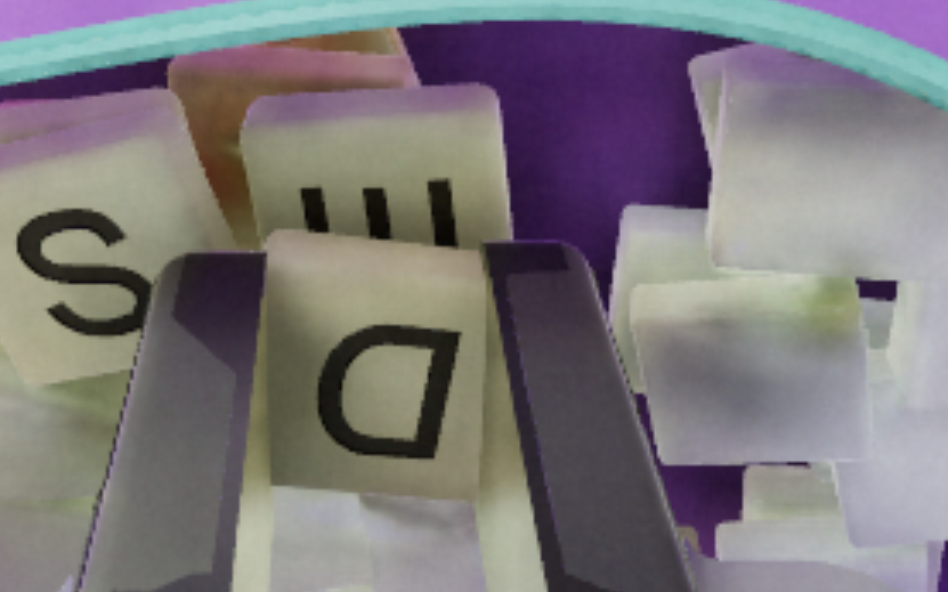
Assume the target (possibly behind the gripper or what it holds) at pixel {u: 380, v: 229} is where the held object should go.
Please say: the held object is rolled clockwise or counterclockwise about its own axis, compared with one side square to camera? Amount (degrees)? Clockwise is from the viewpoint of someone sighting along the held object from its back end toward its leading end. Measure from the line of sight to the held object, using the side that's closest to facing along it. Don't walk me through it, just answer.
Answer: clockwise, 11°
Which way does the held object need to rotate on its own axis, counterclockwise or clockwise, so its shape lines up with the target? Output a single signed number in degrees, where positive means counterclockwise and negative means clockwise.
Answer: 16
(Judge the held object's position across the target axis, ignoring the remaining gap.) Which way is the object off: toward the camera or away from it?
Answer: Away from the camera, 7.4 mm.
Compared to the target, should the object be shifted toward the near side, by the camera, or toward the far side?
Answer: Toward the near side, 7.4 mm.
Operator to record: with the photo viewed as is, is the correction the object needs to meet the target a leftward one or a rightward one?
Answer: Leftward
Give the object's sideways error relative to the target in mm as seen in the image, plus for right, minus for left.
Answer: +1.3 mm
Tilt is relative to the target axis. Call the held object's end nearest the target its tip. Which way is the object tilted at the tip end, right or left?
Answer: Left
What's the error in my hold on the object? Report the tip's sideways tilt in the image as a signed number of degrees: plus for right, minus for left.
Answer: -7°
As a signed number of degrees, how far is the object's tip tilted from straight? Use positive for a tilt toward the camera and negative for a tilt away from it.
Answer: -6°
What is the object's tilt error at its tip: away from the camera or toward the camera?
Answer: The tip is off by 6° away from the camera.
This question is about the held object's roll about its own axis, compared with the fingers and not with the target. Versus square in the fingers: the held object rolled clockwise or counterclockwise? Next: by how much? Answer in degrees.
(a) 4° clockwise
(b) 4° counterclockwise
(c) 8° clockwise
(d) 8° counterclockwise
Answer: c
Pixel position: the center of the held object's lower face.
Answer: (378, 348)
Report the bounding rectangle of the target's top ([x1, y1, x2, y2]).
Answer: [231, 112, 519, 334]
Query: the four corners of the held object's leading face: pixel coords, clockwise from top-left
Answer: (266, 222), (530, 252), (481, 463), (233, 440)
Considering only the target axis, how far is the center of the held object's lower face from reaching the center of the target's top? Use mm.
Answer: 4.1 mm
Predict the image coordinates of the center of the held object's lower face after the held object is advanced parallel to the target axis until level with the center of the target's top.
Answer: (384, 309)
